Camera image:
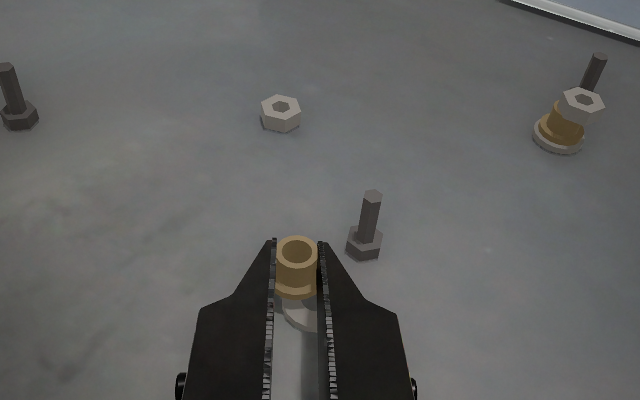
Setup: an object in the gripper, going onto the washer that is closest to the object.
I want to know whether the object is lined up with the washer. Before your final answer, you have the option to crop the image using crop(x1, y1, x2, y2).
crop(240, 200, 400, 360)
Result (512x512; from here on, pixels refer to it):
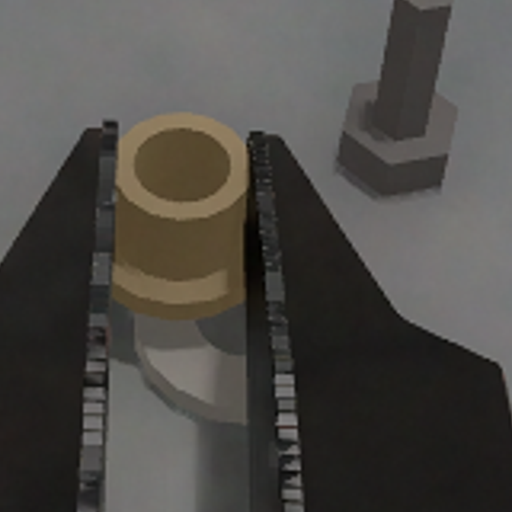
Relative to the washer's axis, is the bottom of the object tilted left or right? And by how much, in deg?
right, 1.0°
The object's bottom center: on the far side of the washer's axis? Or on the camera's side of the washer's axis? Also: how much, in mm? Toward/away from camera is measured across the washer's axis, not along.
far side, 3.5 mm
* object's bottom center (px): (177, 244)
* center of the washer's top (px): (242, 317)
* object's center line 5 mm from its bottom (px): (180, 200)
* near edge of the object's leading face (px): (168, 320)
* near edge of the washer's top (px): (234, 409)
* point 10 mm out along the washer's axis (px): (252, 234)
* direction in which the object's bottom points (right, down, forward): [-0.06, 0.71, 0.70]
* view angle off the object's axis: 38.3°
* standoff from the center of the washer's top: 3.5 mm
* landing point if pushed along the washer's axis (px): (175, 272)
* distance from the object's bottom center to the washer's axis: 6.3 mm
